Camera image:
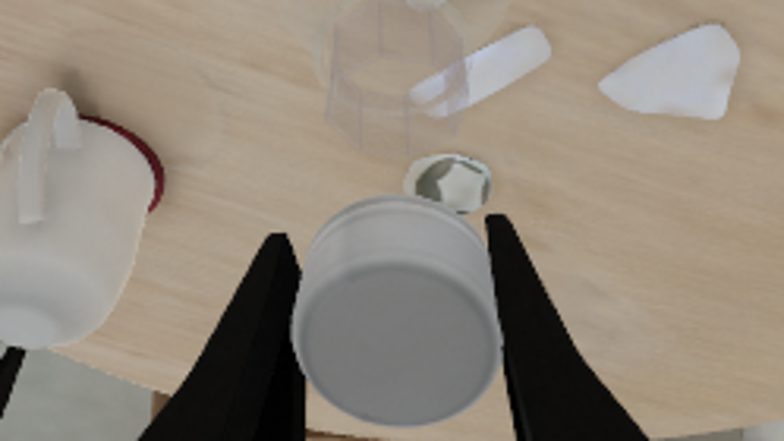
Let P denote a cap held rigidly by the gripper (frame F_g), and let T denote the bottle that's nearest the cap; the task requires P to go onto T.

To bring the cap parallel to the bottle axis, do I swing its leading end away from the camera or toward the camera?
Toward

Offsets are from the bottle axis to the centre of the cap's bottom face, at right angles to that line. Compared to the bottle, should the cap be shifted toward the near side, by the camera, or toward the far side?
Toward the near side, 15.3 mm.

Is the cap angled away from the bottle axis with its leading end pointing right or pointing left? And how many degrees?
Right, 2°

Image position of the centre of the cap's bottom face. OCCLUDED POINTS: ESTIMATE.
[398, 270]

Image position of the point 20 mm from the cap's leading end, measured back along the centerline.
[396, 342]

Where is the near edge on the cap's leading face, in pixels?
[397, 189]

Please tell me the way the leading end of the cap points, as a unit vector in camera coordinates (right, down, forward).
[0.13, -0.35, 0.93]

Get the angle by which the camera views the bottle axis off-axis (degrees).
43°

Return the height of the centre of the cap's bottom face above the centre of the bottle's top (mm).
24.8 mm

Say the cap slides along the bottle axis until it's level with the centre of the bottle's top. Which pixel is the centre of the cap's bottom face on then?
[395, 166]

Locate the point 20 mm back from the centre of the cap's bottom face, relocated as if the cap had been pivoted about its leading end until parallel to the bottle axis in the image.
[401, 375]

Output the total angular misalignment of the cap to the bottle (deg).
21°
